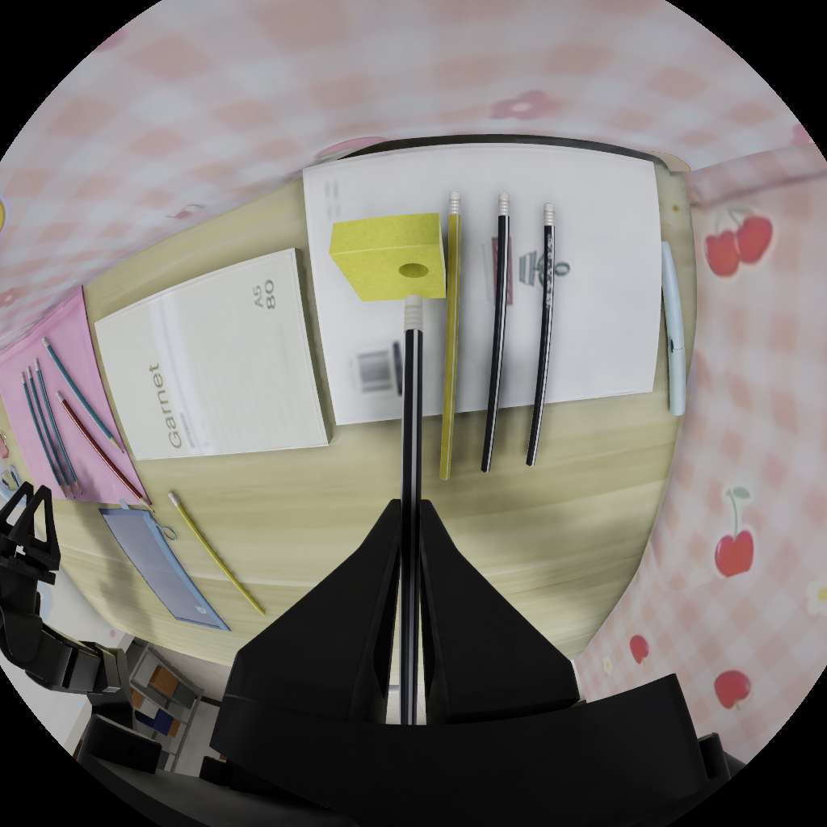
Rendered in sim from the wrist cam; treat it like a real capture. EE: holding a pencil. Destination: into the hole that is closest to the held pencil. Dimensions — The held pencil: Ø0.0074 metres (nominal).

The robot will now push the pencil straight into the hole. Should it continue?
No. Swing the pencil's back end 4 degrees further from the camera, pivoting on its leading end. Then push it straight in.
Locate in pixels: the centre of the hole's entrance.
(413, 270)
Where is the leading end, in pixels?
(413, 297)
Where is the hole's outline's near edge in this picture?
(413, 263)
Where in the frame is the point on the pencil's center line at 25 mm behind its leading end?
(413, 357)
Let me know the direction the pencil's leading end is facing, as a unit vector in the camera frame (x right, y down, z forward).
[0.01, -0.99, 0.17]
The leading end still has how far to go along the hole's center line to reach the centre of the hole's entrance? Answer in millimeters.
11.9 mm
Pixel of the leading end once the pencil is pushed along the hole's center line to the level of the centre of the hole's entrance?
(414, 271)
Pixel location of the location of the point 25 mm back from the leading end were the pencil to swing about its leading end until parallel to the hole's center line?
(412, 359)
